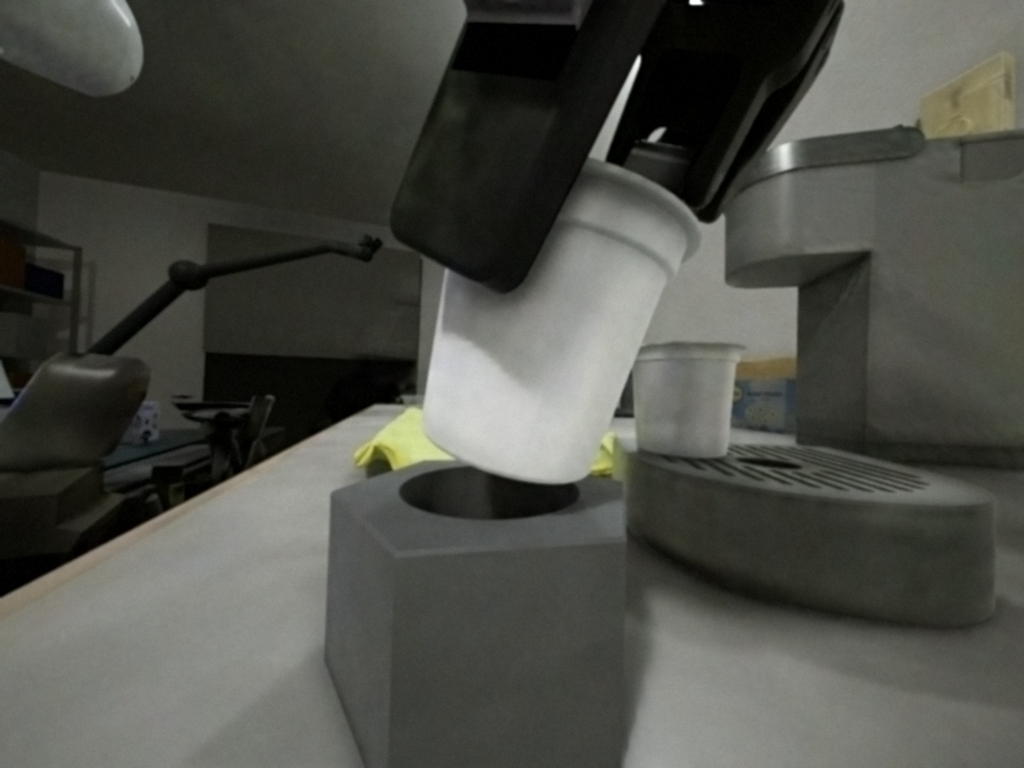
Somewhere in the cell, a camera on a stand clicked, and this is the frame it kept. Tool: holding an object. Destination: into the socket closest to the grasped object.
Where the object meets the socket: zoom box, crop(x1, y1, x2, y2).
crop(210, 160, 740, 690)
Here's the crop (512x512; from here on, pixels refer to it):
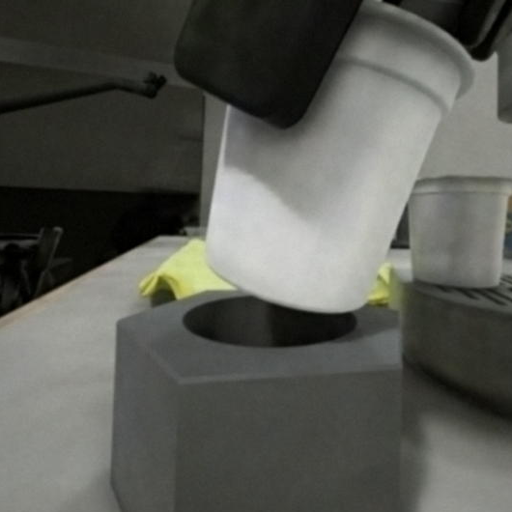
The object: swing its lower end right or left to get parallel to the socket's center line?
right
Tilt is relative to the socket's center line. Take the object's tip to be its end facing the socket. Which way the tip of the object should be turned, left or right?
It should be turned to the right.
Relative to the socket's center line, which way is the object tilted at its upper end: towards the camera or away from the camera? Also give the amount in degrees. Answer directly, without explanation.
9° towards
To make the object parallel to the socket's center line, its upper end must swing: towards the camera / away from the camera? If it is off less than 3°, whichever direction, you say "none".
away
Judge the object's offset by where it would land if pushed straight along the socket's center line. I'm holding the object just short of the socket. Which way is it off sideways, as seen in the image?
Right.
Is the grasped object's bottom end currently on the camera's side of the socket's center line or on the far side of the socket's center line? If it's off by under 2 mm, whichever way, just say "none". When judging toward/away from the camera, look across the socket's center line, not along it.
camera's side
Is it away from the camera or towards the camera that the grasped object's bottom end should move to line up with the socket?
away
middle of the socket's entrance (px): (271, 314)
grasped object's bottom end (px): (285, 274)
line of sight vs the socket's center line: 74°
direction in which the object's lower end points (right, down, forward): [-0.26, 0.96, 0.13]
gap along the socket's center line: 10.3 mm
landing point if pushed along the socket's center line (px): (284, 321)
